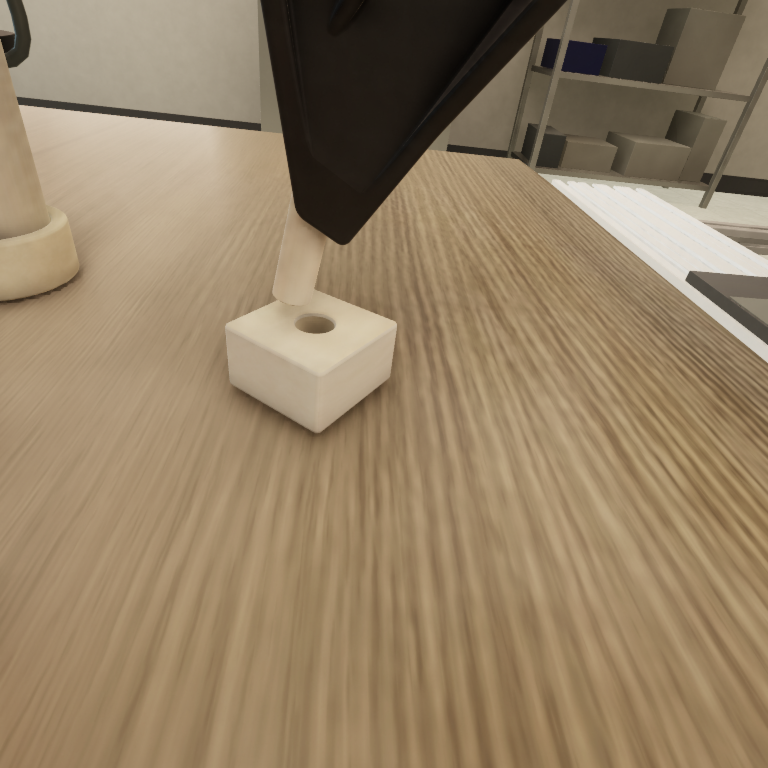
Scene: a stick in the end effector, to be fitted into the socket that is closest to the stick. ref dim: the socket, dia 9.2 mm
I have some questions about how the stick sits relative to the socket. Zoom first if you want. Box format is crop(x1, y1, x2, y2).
crop(210, 220, 380, 390)
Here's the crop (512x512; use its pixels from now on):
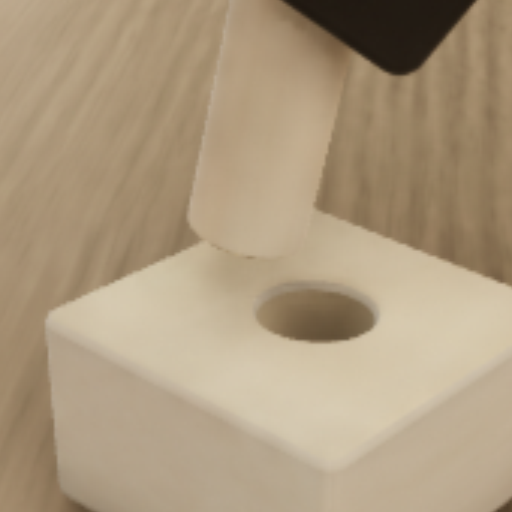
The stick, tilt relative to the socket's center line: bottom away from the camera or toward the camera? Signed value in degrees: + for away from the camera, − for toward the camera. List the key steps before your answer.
If it were straight, the stick would be seen about 64° from end-on
It's seen about 64° from end-on
Its top leans 64 - 64 = 0°
Answer: 0
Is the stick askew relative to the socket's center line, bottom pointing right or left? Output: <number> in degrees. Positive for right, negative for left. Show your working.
Bottom at [245, 232]
10 mm back along its center line: [272, 111]
If it were straight, that would be at [246, 108]
The difference has a component of 26.5 px right
At about 13.89 px/mm, that's 26.5 / 13.89 = 1.9 mm
Its top leans asin(1.9 / 10) = 11° that way, so its bottom points left
Answer: -11
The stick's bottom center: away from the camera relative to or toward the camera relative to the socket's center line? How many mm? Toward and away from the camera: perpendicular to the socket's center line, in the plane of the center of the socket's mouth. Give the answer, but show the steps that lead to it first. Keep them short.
Bottom at [245, 232], socket at [316, 307]
Gap along the axis ≈ 4.9 mm
Pushed straight in, it lands at [245, 289]
Its miss has a component of 14.8 px away from the camera
Scale that way ≈ 6.19 px/mm
Offset = 14.8 / 6.19 = 2.4 mm
Answer: Away, 2.4 mm
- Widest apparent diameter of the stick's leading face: 120 px
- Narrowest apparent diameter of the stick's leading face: 51 px
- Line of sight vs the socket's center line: 61°
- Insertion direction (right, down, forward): [-0.11, 0.81, 0.58]
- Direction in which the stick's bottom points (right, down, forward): [-0.29, 0.80, 0.53]
